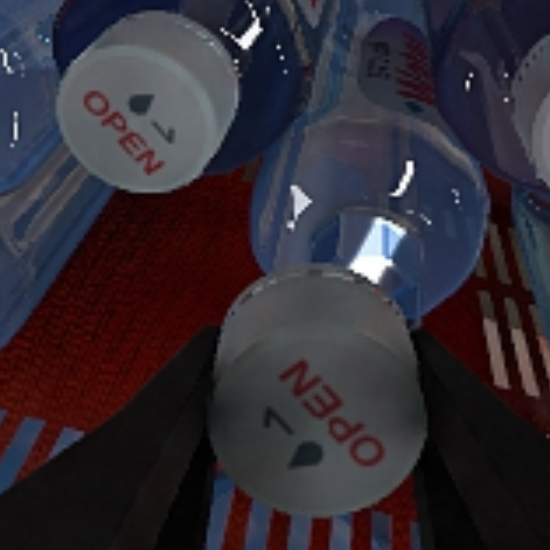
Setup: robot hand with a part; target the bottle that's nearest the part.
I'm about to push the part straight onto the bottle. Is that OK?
No. Tilt the part's tail end 6° to the left and 14° away from the viewer, pivoting on its leading end. Move the part 8 mm to the right and 12 mm away from the viewer. Then push it straight on.
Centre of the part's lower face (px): (314, 351)
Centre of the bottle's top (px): (362, 304)
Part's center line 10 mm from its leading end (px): (316, 386)
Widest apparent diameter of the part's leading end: 191 px
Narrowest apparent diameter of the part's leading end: 172 px
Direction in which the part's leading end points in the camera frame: [0.01, -0.22, 0.98]
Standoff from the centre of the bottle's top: 27 mm
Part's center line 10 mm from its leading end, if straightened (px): (308, 399)
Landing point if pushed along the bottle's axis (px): (327, 253)
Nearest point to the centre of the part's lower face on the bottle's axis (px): (357, 408)
